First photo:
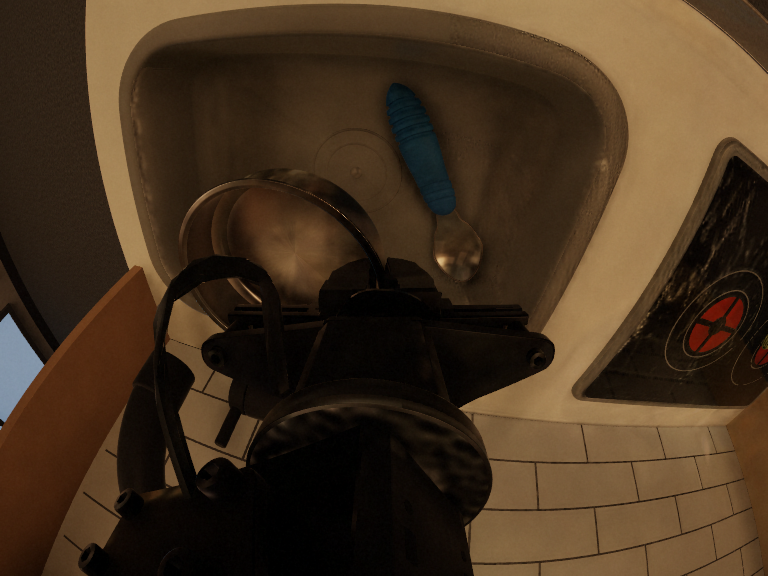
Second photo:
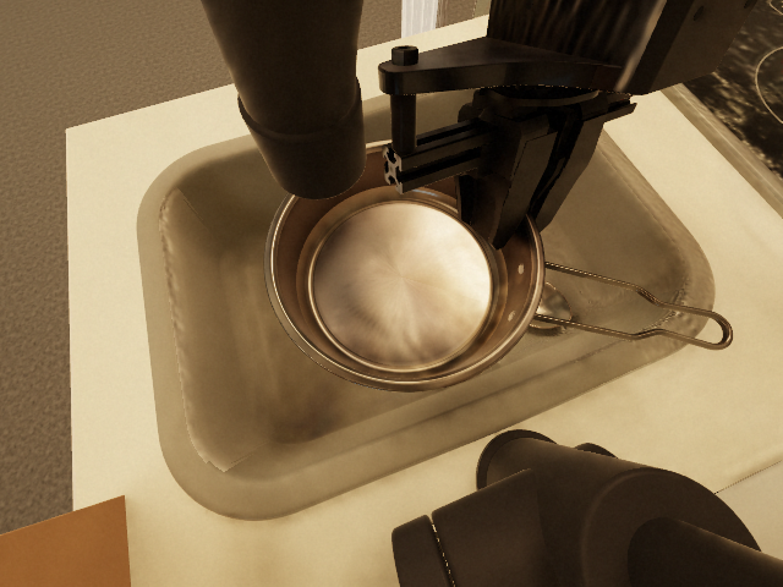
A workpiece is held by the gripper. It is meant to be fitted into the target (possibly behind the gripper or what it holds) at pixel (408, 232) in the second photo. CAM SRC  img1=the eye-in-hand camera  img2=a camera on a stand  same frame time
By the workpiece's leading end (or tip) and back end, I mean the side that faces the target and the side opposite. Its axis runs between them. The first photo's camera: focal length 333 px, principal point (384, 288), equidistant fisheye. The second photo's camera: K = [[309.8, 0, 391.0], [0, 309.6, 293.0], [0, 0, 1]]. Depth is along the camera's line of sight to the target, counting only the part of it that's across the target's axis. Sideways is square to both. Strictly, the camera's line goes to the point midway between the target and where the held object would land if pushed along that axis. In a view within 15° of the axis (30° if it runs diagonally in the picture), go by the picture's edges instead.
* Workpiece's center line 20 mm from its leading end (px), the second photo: (403, 257)
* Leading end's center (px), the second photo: (401, 277)
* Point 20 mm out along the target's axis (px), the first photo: (305, 238)
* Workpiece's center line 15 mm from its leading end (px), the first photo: (284, 270)
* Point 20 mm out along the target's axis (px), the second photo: (410, 206)
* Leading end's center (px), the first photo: (295, 252)
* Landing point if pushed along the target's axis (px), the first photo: (296, 250)
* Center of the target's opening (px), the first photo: (320, 216)
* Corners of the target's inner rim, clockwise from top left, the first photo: (123, 51), (626, 98), (501, 373), (171, 300)
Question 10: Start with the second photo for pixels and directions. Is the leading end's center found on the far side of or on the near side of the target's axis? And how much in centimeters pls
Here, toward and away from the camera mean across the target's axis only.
2.38 cm to the near side
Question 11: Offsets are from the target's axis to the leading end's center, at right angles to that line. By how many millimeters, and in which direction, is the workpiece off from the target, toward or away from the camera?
23.8 mm toward the camera
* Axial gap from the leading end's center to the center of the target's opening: 0.13 cm
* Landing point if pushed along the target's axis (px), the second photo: (401, 278)
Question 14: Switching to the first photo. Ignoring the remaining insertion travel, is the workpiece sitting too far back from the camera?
Yes.
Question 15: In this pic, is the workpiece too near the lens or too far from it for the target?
Too far
